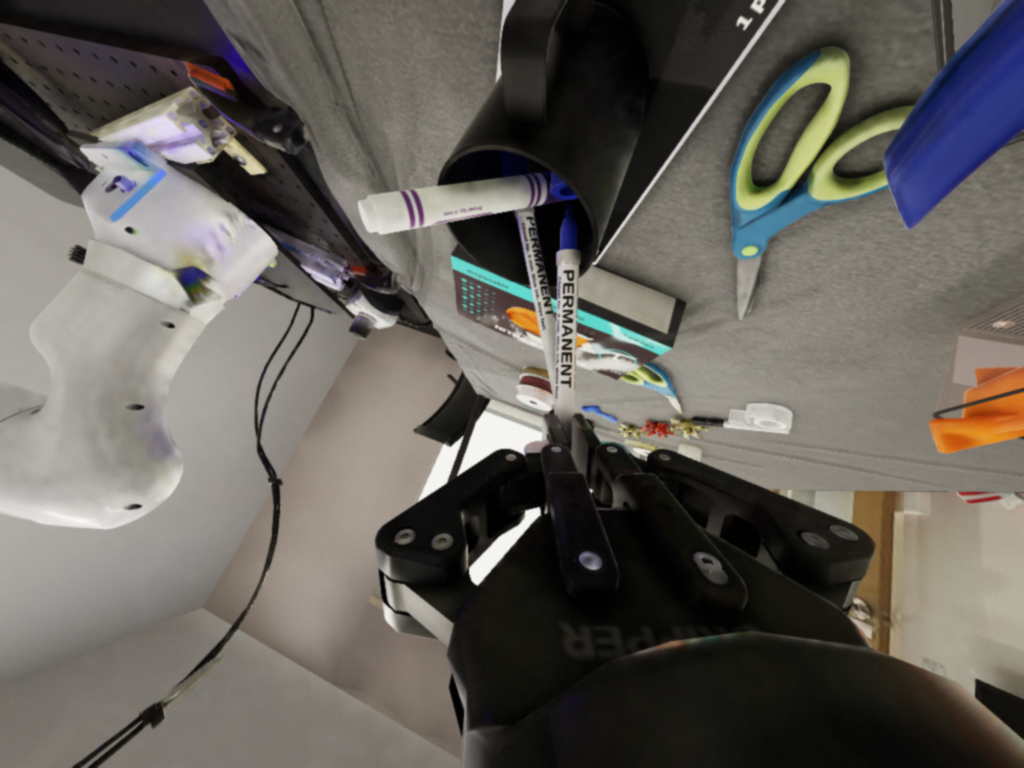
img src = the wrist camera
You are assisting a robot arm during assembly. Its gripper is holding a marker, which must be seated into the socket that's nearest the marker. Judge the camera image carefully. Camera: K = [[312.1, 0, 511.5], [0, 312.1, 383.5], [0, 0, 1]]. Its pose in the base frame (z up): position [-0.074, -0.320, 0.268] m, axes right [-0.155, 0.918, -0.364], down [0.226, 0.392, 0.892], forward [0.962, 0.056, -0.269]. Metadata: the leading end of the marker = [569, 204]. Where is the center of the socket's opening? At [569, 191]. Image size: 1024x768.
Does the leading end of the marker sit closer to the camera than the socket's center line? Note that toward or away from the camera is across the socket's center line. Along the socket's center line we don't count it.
yes
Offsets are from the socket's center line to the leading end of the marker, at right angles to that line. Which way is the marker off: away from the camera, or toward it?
toward
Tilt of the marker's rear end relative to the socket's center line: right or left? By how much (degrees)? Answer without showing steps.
0°
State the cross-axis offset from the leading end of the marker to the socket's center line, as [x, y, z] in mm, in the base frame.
[2.9, 0.3, -1.3]
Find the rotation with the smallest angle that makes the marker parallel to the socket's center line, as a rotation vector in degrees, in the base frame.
[0, 1, 0]
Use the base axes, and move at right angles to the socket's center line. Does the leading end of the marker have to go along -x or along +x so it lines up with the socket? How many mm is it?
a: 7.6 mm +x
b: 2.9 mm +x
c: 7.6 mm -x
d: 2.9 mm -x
b
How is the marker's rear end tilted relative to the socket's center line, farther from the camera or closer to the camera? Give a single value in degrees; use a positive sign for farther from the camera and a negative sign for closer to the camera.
-1
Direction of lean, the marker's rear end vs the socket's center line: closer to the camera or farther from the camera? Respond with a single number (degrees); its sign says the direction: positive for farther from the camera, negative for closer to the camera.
-1
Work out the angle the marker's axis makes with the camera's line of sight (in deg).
66°
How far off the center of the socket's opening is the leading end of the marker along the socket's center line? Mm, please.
7.8 mm
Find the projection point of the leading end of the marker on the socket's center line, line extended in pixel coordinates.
[568, 207]
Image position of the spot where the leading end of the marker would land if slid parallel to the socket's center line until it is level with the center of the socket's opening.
[570, 188]
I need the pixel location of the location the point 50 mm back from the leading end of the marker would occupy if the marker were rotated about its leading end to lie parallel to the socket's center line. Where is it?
[566, 308]
